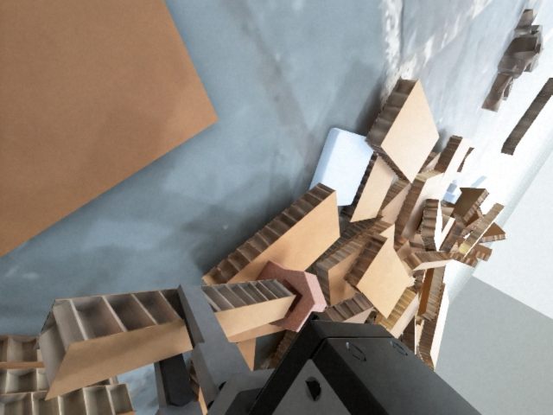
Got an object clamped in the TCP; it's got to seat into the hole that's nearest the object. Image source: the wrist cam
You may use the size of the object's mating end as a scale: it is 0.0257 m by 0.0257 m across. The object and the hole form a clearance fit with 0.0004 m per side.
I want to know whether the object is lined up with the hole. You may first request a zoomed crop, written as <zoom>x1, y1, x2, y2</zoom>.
<zoom>220, 230, 340, 350</zoom>
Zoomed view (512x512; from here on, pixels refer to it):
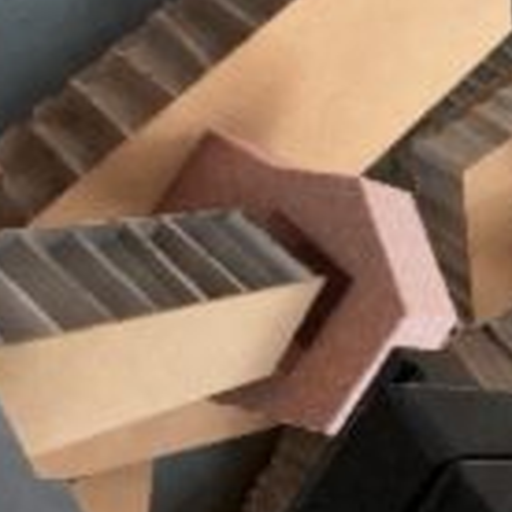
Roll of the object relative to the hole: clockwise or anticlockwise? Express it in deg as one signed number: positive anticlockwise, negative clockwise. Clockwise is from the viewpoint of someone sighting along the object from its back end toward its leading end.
2
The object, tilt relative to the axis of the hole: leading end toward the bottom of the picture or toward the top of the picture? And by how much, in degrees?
Up, 9 deg
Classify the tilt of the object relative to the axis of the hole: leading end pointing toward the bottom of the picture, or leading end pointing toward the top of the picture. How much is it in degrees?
Up, 9 deg
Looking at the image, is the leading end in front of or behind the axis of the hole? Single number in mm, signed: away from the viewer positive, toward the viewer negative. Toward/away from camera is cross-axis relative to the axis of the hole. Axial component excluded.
3.6
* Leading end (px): (257,289)
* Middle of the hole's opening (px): (281,289)
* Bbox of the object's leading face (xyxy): [192, 207, 326, 374]
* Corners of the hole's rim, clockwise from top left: (276,206), (354,279), (288,377), (214,297)
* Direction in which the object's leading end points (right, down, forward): [0.54, 0.18, 0.82]
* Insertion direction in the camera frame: [0.54, 0.34, 0.77]
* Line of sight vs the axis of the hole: 31 deg
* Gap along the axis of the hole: 4.9 mm
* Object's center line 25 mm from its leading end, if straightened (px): (194,281)
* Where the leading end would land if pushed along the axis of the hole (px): (268,290)
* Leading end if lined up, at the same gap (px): (270,287)
